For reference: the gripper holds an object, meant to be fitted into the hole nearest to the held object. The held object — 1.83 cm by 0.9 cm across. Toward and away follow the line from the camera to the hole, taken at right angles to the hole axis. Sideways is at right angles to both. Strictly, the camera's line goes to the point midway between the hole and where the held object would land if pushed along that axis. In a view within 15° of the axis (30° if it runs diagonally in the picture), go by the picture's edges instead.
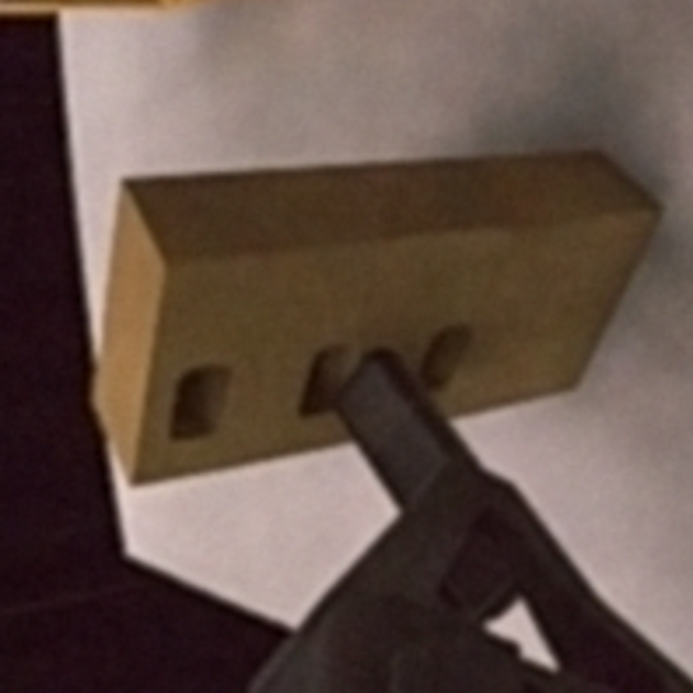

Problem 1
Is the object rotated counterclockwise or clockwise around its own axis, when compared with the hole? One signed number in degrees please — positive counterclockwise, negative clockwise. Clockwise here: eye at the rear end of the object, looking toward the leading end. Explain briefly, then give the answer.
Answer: Across its leading end, its midline runs from (336, 406) to (388, 344)
Matched to the hole, that would run from (351, 406) to (373, 344)
So it's rolled about 26° clockwise
Final answer: -26
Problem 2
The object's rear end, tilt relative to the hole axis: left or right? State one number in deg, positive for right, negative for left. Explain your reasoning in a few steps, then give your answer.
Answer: Leading end at (362, 376)
50 mm back along its center line: (490, 559)
If it were straight, that would be at (489, 561)
The difference has a component of 2.0 px right
At about 5.54 px/mm, that's 2.0 / 5.54 = 0.4 mm
Its rear end leans asin(0.4 / 50) = 0° that way
Final answer: 0
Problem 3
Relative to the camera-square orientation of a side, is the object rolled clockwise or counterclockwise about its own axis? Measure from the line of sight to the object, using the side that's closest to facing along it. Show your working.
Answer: Across its leading end, its midline runs from (336, 406) to (388, 344)
Square to the camera, that would run from (325, 400) to (398, 351)
So it's rolled about 27° counterclockwise
Final answer: counterclockwise
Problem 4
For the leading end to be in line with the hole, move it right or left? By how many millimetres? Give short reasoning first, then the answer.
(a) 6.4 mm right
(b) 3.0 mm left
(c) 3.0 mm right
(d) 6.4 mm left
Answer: Leading end at (362, 376), hole at (328, 381)
Gap along the axis ≈ 0.2 mm
Pushed straight in, it lands at (361, 375)
Its miss has a component of 30.9 px right
Scale that way ≈ 4.84 px/mm
Offset = 30.9 / 4.84 = 6.4 mm
Final answer: d
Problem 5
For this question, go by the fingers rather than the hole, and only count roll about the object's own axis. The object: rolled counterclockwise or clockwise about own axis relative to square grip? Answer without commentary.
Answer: clockwise
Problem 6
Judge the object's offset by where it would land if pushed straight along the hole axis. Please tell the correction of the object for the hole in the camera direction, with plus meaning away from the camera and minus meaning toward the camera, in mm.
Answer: -4.6 mm
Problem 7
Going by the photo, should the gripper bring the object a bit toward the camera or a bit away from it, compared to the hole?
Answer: A bit toward the camera, 4.6 mm.
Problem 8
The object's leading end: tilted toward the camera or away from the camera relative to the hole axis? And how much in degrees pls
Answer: 0°
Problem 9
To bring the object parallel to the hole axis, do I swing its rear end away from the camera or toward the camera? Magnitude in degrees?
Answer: 0°
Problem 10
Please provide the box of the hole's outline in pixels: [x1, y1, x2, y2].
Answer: [297, 342, 360, 418]
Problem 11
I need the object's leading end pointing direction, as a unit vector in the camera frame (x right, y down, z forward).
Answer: [-0.46, -0.57, 0.68]
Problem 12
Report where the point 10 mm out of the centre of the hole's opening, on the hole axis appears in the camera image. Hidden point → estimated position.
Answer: (350, 416)
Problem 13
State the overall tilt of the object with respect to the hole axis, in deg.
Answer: 0
